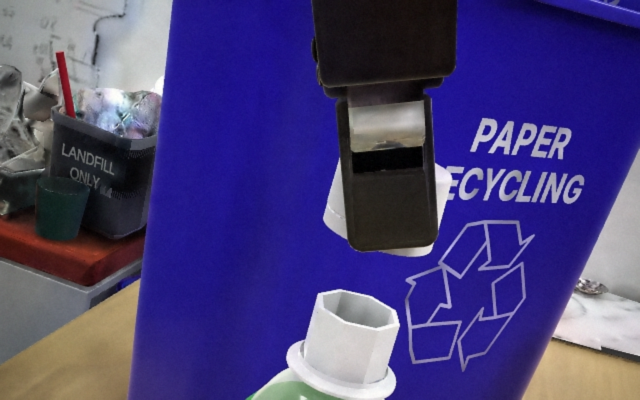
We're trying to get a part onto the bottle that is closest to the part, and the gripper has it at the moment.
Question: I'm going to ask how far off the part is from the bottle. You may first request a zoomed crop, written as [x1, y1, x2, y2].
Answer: [250, 180, 460, 390]
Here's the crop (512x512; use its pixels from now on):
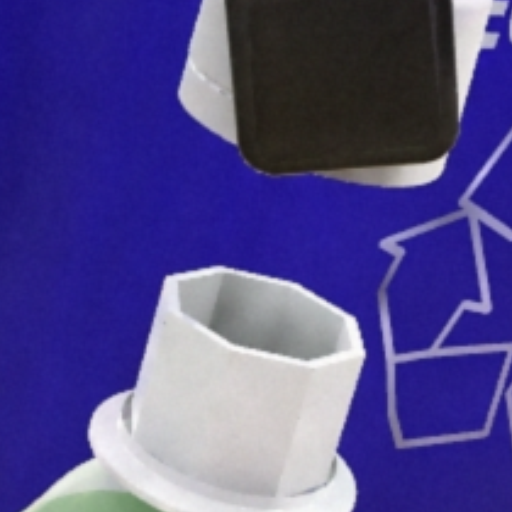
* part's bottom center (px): (309, 130)
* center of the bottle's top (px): (264, 314)
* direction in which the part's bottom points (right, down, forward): [-0.25, 0.93, 0.27]
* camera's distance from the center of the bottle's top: 23.3 cm
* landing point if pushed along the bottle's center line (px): (251, 333)
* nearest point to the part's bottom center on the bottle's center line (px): (321, 117)

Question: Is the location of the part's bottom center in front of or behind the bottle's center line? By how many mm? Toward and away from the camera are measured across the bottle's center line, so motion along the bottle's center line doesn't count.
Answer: in front, 6.2 mm

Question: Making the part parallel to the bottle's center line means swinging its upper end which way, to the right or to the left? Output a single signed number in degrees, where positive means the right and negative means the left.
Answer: 0
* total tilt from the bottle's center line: 1 deg
